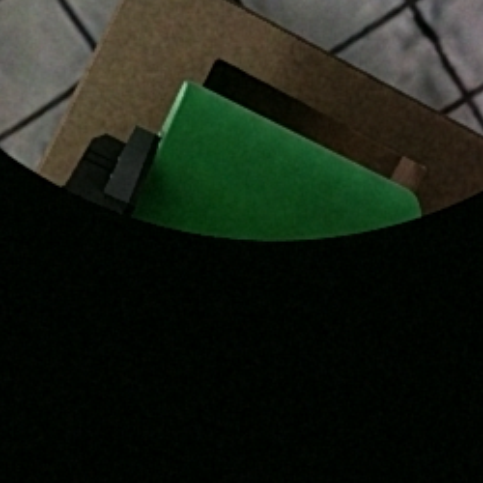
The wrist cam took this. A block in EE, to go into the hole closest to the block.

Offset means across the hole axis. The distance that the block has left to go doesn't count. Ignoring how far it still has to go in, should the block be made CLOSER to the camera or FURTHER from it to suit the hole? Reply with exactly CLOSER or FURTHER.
CLOSER

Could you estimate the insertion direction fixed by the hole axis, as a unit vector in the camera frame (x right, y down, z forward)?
[-0.01, -0.18, 0.98]

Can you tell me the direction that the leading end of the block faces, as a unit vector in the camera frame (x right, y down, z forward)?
[-0.12, -0.11, 0.99]

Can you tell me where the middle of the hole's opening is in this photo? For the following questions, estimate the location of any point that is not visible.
[267, 216]

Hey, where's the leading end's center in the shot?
[239, 235]

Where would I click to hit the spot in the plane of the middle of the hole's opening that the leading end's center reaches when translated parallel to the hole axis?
[239, 221]

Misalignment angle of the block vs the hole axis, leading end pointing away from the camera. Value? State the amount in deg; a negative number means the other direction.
4
